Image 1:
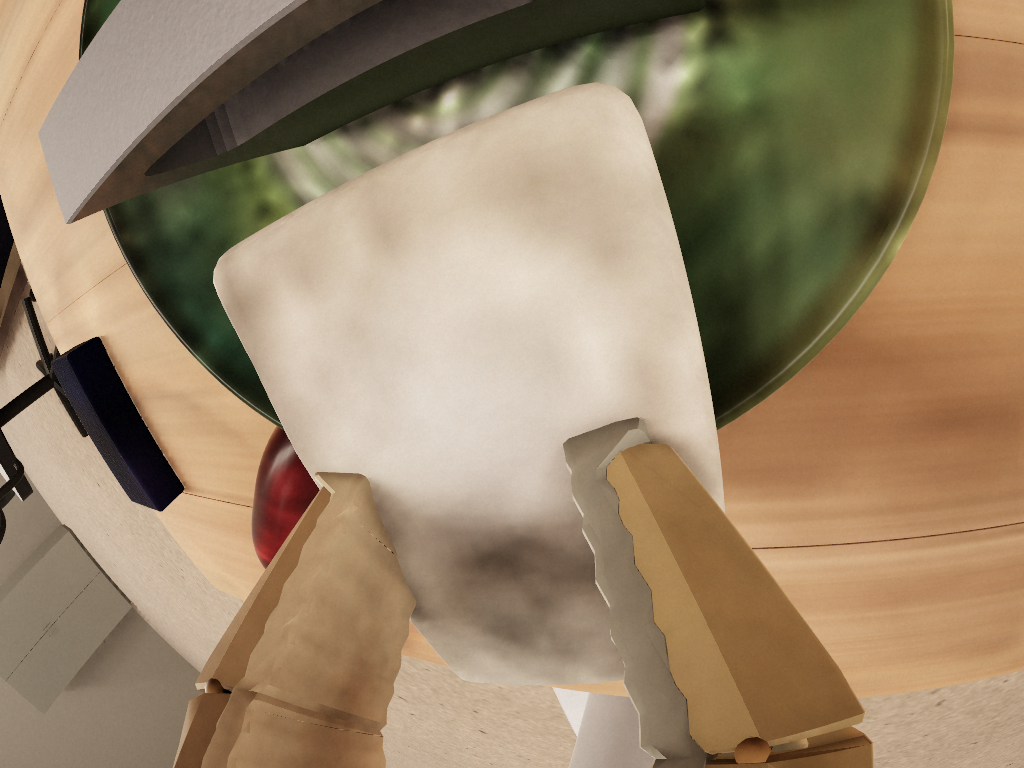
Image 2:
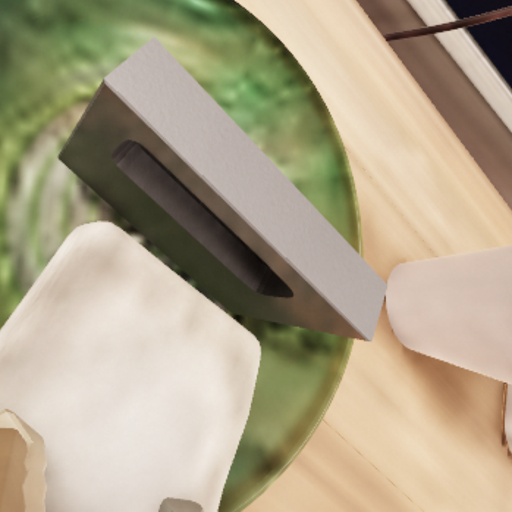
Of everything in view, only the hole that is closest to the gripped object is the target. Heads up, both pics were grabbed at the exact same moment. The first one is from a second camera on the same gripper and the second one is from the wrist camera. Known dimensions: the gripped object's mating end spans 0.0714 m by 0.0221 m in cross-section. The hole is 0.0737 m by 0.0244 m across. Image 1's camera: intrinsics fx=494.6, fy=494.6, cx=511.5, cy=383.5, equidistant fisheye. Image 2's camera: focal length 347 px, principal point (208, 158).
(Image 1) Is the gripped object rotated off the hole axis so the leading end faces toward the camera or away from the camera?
away
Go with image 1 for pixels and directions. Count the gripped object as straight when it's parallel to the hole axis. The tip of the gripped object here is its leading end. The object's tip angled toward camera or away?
away
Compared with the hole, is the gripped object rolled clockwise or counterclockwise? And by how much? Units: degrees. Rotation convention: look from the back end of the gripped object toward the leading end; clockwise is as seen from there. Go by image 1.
clockwise, 8°
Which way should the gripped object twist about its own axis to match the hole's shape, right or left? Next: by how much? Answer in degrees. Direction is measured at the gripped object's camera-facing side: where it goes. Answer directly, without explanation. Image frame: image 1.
left, 8°
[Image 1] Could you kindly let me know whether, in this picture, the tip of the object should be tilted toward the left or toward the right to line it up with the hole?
The tip should be tilted toward the right.
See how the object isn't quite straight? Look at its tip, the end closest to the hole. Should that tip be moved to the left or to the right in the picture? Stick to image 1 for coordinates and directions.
Right
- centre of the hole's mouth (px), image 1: (310, 77)
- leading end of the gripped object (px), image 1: (388, 165)
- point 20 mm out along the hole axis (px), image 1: (352, 197)
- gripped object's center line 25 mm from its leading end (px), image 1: (448, 317)
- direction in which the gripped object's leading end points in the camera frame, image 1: [-0.34, -0.88, -0.34]
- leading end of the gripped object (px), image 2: (181, 284)
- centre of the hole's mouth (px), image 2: (203, 227)
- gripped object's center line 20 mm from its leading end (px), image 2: (148, 352)
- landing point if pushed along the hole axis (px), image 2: (210, 239)
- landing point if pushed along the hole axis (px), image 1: (353, 60)
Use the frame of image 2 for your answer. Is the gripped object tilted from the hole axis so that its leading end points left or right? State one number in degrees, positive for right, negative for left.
-6
